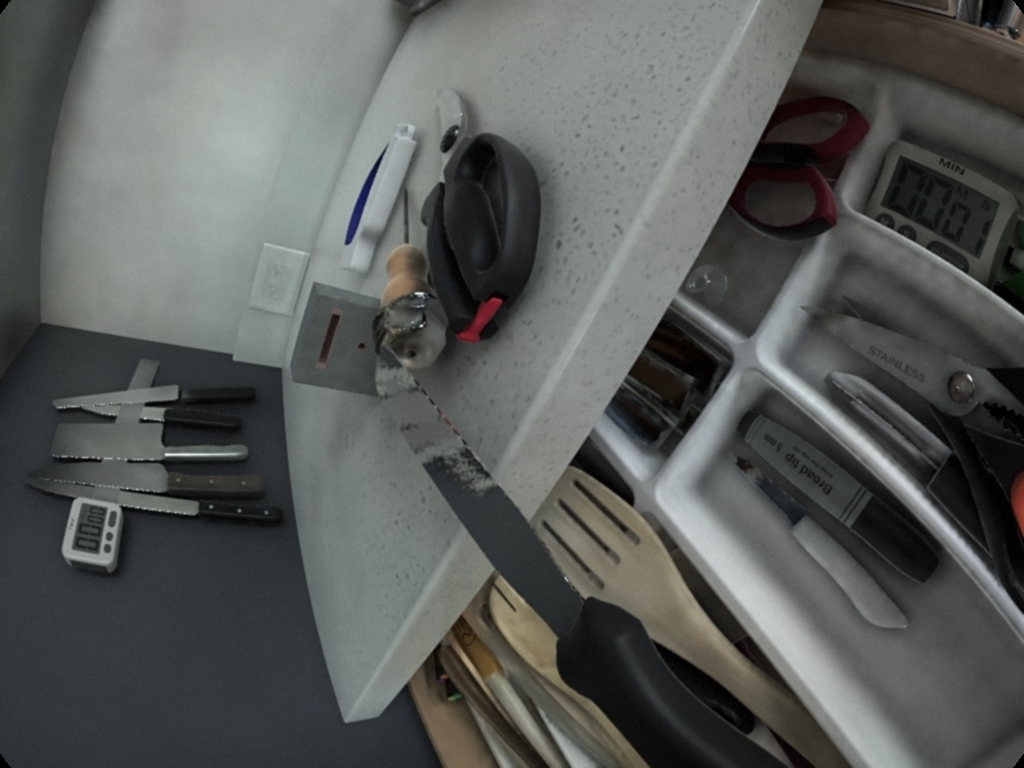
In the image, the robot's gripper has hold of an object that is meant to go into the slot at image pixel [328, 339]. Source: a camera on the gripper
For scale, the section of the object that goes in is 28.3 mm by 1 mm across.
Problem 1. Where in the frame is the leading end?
(377, 363)

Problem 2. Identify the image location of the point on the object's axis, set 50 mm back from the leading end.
(419, 424)

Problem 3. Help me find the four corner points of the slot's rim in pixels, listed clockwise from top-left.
(332, 313), (340, 315), (325, 363), (317, 362)

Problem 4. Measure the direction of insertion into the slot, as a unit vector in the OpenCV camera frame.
[-0.49, -0.46, 0.74]

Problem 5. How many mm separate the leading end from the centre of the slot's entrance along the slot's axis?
59.5 mm

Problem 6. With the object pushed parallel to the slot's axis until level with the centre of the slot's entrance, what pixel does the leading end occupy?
(354, 321)

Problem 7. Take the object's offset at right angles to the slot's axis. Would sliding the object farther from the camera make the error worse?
No

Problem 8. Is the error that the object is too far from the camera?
No

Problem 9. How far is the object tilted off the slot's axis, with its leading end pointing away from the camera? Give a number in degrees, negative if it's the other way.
-7

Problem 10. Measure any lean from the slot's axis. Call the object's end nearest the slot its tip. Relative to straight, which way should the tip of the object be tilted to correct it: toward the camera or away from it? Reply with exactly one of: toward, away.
away

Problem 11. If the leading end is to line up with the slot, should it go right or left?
left

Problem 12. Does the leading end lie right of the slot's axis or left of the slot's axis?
right

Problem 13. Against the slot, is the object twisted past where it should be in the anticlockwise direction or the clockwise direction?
anticlockwise

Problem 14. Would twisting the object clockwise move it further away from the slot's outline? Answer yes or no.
No

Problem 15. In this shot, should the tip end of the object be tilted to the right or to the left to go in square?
It should be tilted to the right.
